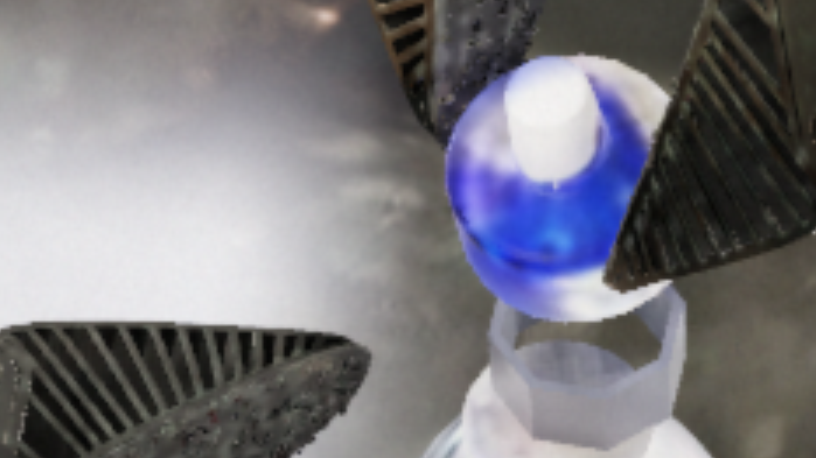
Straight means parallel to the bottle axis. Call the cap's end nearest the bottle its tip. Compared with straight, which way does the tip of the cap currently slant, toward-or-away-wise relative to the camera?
Away from the camera
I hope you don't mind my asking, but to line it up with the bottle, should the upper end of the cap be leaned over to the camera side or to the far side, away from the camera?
Far side
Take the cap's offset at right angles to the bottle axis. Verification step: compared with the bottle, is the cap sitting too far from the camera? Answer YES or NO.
YES
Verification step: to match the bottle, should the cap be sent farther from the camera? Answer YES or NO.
NO
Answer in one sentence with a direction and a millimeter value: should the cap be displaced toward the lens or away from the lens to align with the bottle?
It should be displaced 5 mm toward the lens.
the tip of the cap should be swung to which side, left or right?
left
